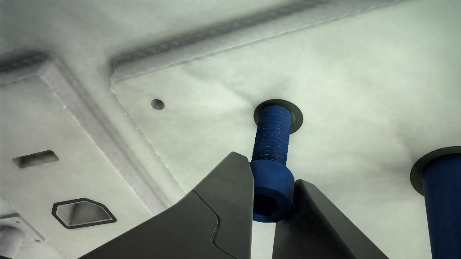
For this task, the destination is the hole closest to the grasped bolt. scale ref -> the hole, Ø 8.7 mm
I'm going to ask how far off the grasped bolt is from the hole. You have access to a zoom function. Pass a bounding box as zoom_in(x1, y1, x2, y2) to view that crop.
zoom_in(160, 80, 330, 250)
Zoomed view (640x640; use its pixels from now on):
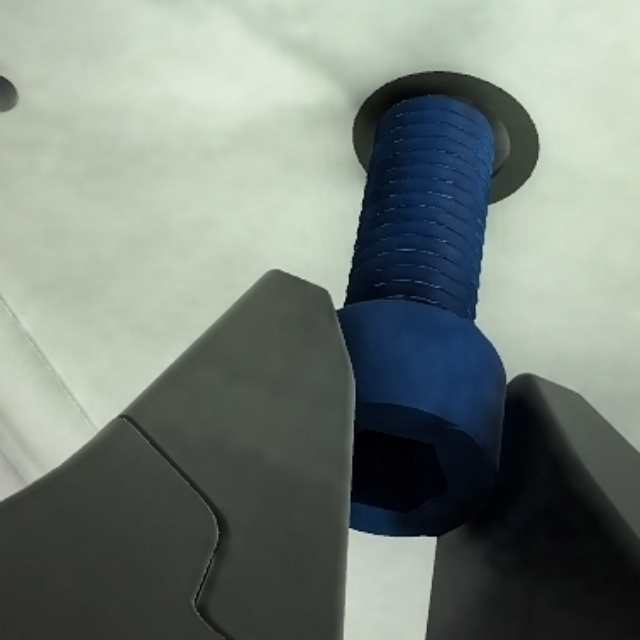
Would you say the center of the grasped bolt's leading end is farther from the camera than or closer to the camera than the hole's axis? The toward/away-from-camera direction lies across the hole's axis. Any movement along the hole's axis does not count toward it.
closer
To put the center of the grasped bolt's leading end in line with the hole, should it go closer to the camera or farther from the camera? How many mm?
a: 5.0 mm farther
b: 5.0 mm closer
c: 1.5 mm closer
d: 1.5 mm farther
d
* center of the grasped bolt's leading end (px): [434, 139]
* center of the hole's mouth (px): [445, 143]
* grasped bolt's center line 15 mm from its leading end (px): [410, 303]
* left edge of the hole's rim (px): [380, 134]
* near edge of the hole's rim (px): [452, 94]
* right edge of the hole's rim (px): [510, 152]
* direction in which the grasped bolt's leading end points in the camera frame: [0.16, -0.69, 0.70]
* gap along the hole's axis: 1.5 mm
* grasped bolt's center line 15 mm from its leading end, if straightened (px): [410, 301]
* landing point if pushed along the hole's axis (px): [436, 125]
